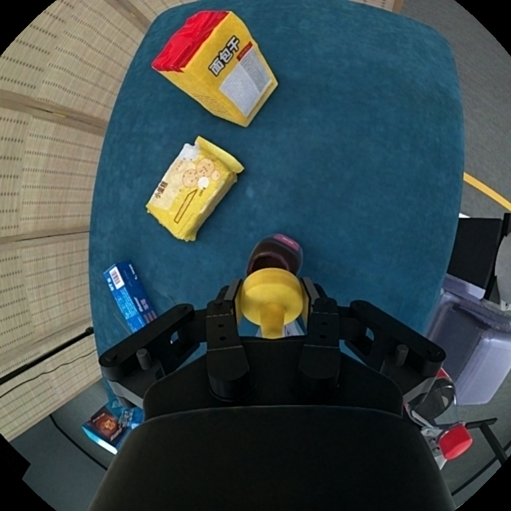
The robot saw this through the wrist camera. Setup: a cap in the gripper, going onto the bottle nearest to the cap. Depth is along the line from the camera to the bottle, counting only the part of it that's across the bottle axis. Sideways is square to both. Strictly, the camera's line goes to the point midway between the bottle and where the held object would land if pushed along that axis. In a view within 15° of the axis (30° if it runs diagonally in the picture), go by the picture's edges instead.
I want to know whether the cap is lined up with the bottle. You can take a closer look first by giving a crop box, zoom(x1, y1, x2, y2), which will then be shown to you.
zoom(180, 220, 340, 380)
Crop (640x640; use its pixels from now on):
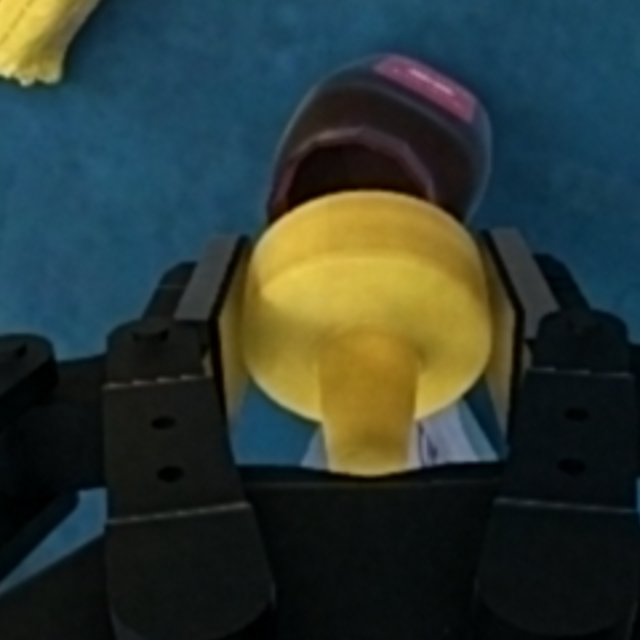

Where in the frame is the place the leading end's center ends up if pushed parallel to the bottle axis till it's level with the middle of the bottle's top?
(386, 238)

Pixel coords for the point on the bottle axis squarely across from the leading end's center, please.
(319, 261)

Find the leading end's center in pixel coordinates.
(365, 284)

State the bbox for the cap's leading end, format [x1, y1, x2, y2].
[247, 190, 482, 364]

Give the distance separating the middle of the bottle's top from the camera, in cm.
18.6 cm

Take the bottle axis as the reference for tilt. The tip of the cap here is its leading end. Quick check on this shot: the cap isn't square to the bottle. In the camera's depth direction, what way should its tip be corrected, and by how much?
Away from the camera, 18.5°

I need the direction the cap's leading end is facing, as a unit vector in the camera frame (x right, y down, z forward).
[0.04, -0.55, 0.84]

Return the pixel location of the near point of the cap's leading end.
(428, 202)

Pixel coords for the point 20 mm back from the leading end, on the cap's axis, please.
(367, 369)

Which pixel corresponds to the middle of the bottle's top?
(347, 219)

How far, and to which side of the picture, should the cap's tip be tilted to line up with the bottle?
18.9° to the right

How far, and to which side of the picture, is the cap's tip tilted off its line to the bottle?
18.9° to the left

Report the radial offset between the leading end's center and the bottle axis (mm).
8.9 mm
